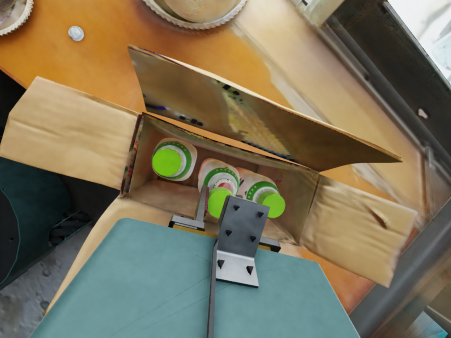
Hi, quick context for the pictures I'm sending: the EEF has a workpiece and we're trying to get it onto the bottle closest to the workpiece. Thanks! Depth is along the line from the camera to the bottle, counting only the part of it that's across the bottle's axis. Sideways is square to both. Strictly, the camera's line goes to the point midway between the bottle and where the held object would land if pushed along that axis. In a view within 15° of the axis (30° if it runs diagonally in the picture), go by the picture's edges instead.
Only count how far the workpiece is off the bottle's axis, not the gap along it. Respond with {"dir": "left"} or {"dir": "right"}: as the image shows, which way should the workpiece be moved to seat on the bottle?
{"dir": "right"}
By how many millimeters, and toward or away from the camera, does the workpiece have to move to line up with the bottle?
4 mm toward the camera.
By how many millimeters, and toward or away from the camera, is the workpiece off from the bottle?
4 mm away from the camera.
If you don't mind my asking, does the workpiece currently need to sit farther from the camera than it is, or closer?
closer
